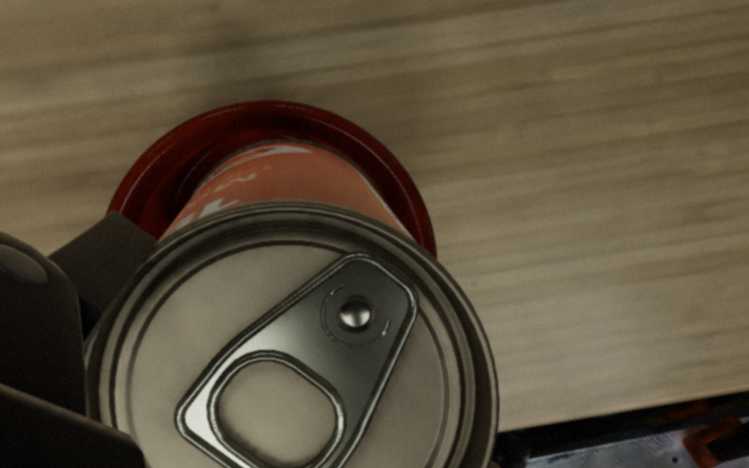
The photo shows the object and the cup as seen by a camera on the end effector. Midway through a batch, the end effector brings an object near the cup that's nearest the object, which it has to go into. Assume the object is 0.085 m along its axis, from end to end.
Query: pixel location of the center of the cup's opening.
(268, 272)
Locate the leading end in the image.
(286, 243)
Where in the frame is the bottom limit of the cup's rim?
(268, 426)
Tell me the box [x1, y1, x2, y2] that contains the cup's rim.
[111, 118, 422, 425]
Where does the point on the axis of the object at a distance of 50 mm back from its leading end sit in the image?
(286, 312)
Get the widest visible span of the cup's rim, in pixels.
313 px
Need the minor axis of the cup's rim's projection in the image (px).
305 px
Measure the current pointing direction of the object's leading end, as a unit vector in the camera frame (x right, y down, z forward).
[0.00, -0.09, 1.00]
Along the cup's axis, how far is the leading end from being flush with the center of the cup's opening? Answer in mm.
Hard to tell when looking along the axis: about 0 to 14 mm. A side view would help.
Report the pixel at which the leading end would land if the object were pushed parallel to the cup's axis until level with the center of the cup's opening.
(284, 236)
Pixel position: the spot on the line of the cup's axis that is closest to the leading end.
(269, 280)
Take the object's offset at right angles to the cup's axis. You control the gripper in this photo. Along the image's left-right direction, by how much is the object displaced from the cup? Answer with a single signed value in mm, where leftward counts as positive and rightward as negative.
-4 mm
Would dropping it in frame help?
Yes
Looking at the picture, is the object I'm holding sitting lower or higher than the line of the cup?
higher
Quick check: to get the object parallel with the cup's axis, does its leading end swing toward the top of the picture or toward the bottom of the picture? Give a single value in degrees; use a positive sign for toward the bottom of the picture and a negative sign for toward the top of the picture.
3
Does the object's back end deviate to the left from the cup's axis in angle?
yes
